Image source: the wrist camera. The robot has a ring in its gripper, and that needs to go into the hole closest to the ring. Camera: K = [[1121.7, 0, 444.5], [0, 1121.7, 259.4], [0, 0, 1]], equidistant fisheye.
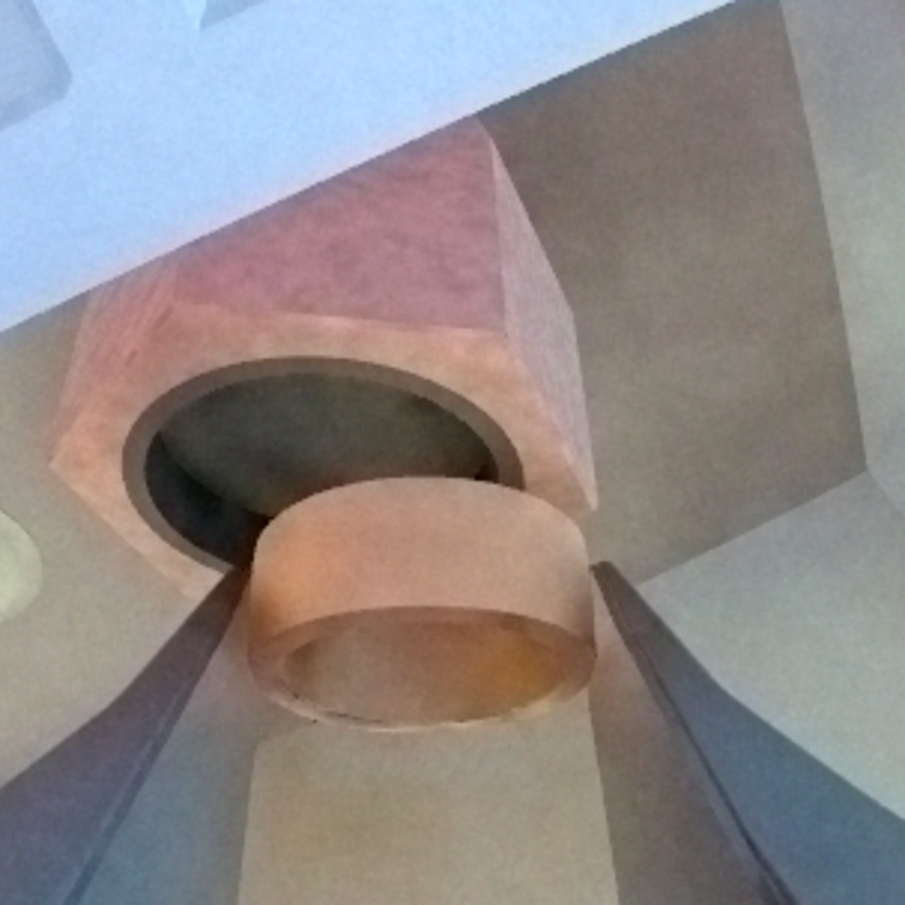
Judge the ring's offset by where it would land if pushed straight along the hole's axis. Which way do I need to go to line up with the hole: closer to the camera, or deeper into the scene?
Closer to the camera.
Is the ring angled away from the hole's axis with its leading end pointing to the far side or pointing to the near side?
Near side
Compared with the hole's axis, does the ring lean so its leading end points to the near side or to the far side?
Near side
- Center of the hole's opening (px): (321, 492)
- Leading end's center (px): (420, 560)
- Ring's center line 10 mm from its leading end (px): (421, 634)
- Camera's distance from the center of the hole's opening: 13.3 cm
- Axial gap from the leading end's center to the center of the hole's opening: 2.7 mm
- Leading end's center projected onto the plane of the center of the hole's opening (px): (420, 542)
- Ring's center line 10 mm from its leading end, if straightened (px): (421, 631)
